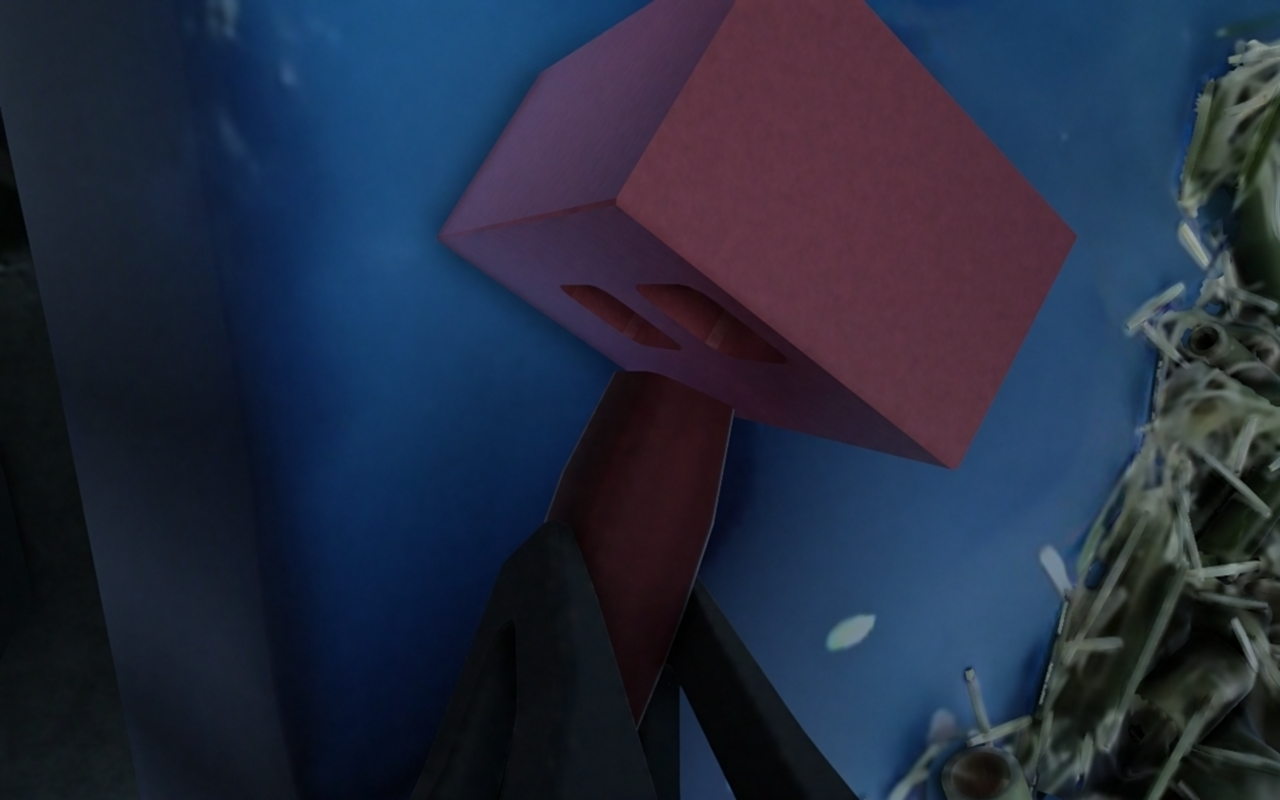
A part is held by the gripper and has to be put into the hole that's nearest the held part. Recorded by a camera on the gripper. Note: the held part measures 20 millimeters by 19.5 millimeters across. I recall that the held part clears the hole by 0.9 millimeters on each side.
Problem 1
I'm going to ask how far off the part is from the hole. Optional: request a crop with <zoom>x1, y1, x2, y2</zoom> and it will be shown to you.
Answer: <zoom>510, 200, 960, 650</zoom>
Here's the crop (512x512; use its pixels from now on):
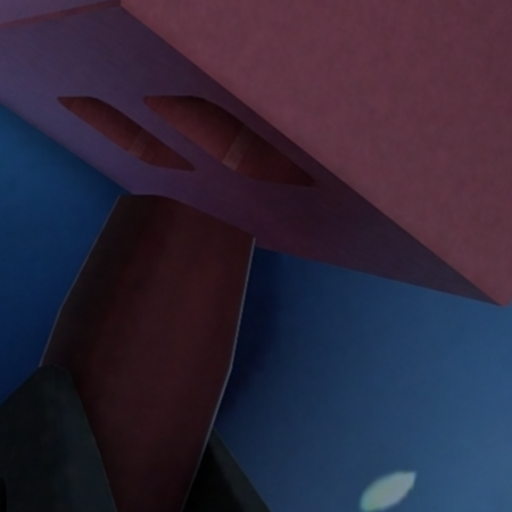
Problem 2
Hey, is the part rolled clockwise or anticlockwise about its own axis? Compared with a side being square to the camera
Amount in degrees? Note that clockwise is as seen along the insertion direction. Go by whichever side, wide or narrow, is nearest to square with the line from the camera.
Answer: Clockwise, 29°
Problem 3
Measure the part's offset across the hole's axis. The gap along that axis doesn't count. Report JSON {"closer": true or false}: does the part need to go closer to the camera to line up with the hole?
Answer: {"closer": true}
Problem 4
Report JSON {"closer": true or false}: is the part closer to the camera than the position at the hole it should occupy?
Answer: {"closer": false}
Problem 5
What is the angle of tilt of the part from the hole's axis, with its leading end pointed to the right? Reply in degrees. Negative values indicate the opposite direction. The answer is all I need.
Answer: -11
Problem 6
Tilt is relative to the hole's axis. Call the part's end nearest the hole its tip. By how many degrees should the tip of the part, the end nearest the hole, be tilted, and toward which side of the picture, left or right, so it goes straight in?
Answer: 11° to the right
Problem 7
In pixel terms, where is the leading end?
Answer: [186, 216]
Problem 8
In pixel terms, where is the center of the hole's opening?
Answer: [227, 141]
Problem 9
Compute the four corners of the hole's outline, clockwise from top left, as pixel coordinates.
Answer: [132, 95], [208, 95], [329, 189], [242, 178]
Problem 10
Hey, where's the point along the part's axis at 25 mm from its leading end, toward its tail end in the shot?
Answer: [124, 393]
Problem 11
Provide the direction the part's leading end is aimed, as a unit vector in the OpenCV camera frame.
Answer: [0.33, -0.93, 0.14]
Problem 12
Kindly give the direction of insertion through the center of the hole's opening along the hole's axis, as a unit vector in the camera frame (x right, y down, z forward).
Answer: [0.50, -0.86, 0.14]
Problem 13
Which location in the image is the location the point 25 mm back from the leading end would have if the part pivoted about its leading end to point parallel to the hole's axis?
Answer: [92, 378]
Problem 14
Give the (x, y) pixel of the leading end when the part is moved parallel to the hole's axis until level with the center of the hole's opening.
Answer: [226, 145]
